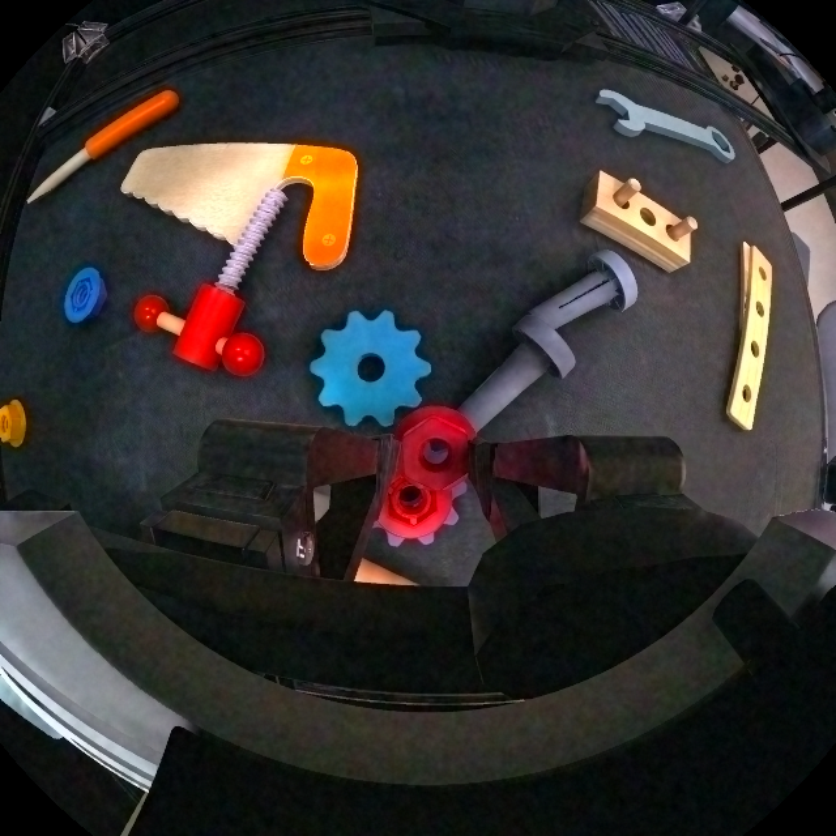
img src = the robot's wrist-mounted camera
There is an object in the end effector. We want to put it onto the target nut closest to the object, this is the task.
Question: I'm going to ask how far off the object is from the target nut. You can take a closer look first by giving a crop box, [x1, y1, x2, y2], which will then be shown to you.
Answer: [310, 290, 610, 590]
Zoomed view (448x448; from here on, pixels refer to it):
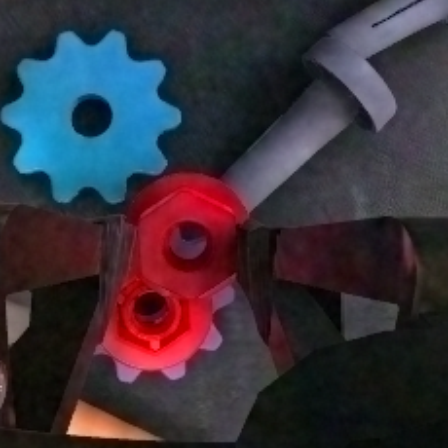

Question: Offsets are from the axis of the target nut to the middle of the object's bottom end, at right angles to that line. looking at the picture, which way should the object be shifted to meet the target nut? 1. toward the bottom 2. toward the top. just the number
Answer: 1

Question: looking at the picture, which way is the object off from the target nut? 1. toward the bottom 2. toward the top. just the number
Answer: 2

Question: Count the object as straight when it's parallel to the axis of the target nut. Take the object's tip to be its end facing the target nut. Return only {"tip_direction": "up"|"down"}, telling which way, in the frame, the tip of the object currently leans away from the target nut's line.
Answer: {"tip_direction": "up"}

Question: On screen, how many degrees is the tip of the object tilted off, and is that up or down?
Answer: 5°, up

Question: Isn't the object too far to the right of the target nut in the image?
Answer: Yes

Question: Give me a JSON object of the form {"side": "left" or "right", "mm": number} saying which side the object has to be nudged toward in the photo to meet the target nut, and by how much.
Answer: {"side": "left", "mm": 9.2}
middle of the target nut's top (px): (152, 313)
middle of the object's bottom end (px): (187, 236)
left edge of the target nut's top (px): (88, 313)
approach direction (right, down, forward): [-0.08, -0.01, 1.00]
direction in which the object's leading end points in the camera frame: [0.04, -0.10, 0.99]

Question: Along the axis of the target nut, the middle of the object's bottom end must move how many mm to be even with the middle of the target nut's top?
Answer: Hard to tell when looking along the axis: probably 0 to 14 mm. A look from the side would settle it.
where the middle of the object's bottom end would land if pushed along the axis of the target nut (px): (185, 235)
